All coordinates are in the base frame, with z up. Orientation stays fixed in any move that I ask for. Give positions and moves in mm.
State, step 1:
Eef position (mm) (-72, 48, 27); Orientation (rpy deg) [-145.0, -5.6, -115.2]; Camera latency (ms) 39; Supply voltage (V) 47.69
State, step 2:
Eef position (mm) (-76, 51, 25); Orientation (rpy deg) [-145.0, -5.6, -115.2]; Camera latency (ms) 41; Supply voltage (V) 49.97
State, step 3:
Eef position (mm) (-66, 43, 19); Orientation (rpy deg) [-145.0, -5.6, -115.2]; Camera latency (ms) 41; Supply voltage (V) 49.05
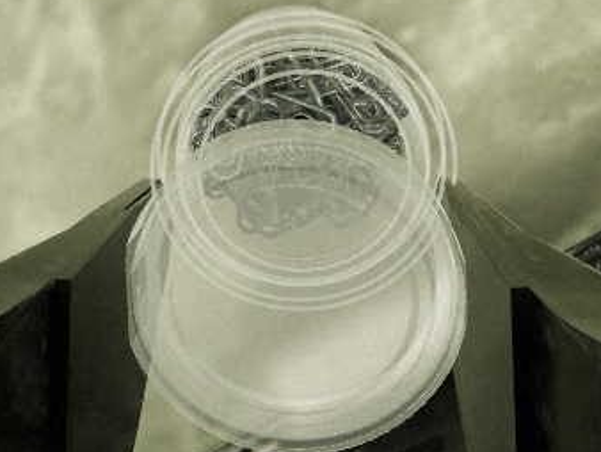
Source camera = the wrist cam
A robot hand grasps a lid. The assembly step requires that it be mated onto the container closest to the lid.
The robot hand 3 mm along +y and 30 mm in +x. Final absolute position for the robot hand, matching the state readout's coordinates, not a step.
(-36, 46, 19)
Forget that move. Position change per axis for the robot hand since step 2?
(10, -8, -6)
